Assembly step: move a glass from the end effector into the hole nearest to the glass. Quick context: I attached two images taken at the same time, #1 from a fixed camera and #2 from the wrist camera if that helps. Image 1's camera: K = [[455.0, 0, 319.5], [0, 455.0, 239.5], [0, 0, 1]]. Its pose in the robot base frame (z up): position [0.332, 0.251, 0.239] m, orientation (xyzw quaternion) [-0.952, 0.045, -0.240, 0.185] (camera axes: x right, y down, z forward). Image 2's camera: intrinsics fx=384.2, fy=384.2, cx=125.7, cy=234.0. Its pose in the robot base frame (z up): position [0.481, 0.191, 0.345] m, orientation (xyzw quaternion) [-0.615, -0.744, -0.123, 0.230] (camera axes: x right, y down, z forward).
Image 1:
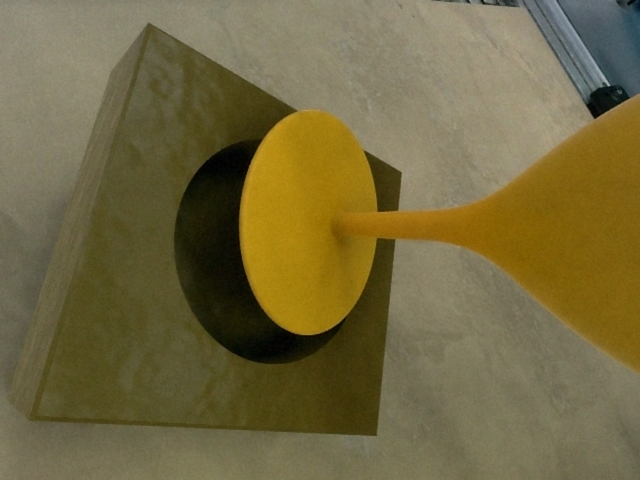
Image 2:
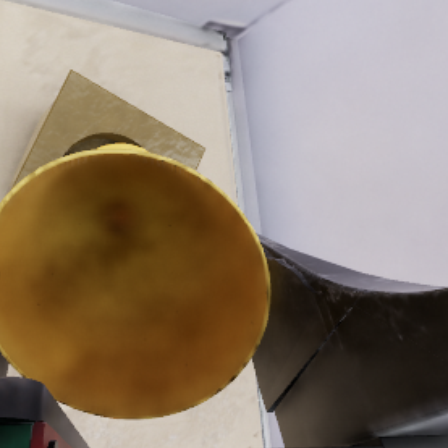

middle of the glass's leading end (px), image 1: (317, 223)
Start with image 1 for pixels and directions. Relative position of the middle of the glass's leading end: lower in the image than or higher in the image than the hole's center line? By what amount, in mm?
6 mm higher
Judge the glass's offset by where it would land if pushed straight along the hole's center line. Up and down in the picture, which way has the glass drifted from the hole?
Up
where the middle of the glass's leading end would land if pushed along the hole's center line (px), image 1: (295, 229)
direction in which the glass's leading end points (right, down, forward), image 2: [-0.03, -0.26, 0.97]
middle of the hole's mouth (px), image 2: (108, 188)
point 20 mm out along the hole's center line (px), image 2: (113, 186)
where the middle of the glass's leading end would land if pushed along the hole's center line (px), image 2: (116, 199)
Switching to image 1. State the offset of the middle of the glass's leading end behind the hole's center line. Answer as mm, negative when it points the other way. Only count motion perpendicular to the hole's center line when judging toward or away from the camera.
+8
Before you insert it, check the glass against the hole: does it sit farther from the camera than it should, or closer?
Farther
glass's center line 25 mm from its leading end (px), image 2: (120, 205)
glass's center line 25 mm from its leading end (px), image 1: (382, 224)
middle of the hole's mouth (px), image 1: (281, 248)
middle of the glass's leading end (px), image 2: (120, 198)
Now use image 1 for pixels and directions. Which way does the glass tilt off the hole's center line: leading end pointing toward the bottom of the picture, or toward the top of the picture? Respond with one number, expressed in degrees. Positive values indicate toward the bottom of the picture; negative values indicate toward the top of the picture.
-11.5
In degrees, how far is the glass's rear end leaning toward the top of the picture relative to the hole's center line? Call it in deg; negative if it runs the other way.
-11.5
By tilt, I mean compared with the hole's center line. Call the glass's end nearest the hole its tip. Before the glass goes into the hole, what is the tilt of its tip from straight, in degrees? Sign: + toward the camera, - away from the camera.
+11.3°
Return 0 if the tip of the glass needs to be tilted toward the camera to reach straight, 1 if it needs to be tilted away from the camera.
1
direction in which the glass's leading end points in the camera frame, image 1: [-0.81, -0.04, 0.59]
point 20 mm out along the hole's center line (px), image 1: (318, 241)
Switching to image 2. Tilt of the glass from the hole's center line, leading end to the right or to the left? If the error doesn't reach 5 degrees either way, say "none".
right
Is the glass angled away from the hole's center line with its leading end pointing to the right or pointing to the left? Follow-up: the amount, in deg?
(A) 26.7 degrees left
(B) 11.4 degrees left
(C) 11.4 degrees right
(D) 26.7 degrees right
C
